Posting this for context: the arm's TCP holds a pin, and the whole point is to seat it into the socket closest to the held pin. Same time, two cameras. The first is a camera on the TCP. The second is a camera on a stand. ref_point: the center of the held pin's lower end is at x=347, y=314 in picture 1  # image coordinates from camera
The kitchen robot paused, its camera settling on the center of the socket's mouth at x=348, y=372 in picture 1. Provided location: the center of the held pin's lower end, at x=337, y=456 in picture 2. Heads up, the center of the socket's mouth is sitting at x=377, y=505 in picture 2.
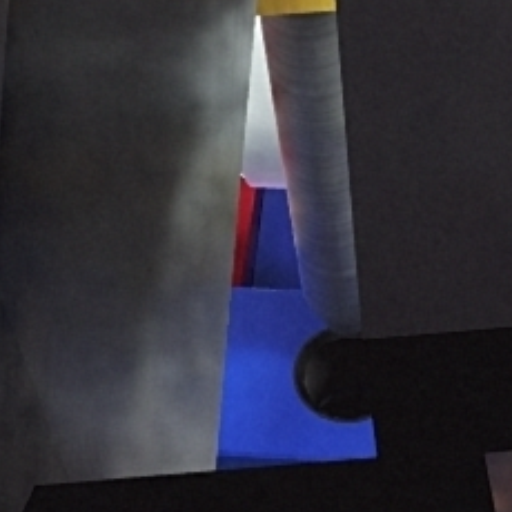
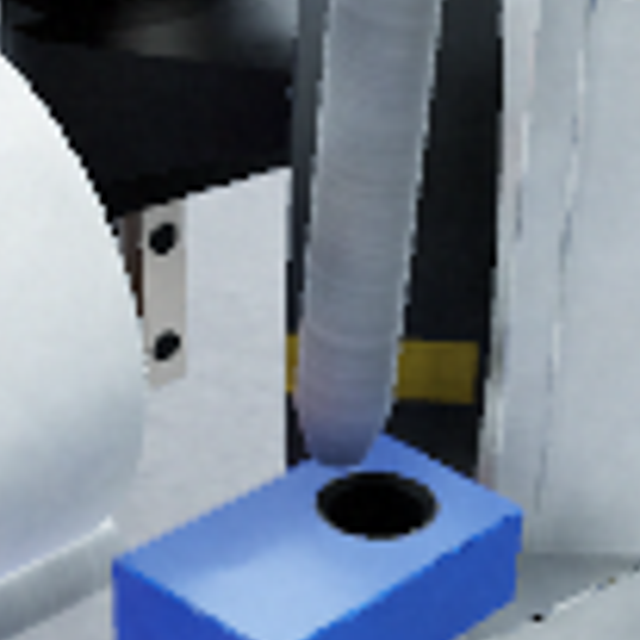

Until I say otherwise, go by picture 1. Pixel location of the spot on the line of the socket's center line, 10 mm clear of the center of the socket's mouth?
x=340, y=307
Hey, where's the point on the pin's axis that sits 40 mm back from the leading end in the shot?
x=312, y=31
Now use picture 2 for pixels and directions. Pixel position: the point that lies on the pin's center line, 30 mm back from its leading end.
x=375, y=102
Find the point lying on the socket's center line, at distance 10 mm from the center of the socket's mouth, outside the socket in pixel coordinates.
x=383, y=395
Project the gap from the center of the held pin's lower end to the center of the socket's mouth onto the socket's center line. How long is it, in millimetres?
2.7 mm
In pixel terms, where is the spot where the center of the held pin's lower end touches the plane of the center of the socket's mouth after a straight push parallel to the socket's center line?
x=336, y=484
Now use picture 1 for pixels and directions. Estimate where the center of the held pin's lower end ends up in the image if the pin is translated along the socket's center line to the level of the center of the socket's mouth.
x=349, y=331
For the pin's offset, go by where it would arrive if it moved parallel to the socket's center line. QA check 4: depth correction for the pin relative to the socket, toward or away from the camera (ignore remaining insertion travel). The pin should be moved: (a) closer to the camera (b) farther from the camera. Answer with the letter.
a
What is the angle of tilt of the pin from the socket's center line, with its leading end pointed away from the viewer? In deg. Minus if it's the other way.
+4
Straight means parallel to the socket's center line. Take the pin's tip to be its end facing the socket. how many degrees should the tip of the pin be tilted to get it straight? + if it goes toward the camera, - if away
+4°
